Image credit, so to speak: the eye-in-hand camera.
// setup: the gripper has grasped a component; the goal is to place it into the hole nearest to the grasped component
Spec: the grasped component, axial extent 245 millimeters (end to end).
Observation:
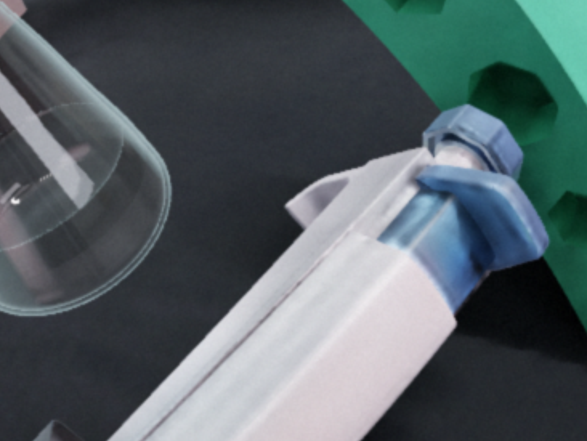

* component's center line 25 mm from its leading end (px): (408, 234)
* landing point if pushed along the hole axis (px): (504, 98)
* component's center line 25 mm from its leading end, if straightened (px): (433, 237)
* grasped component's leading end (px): (482, 143)
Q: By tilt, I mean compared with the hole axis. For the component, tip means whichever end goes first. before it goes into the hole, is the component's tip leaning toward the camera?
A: yes
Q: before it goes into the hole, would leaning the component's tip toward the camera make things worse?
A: yes
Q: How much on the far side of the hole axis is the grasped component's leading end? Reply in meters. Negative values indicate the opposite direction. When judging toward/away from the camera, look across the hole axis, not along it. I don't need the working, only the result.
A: -0.0006
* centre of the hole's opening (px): (511, 105)
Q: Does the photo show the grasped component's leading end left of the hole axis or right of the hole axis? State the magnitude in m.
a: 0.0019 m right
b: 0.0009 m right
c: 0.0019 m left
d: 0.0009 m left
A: c
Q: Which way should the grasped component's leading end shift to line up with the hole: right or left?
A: right
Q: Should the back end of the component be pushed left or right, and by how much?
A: Right, 8.8°
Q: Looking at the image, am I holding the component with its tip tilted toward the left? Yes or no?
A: No
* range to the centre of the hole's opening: 12.3 cm
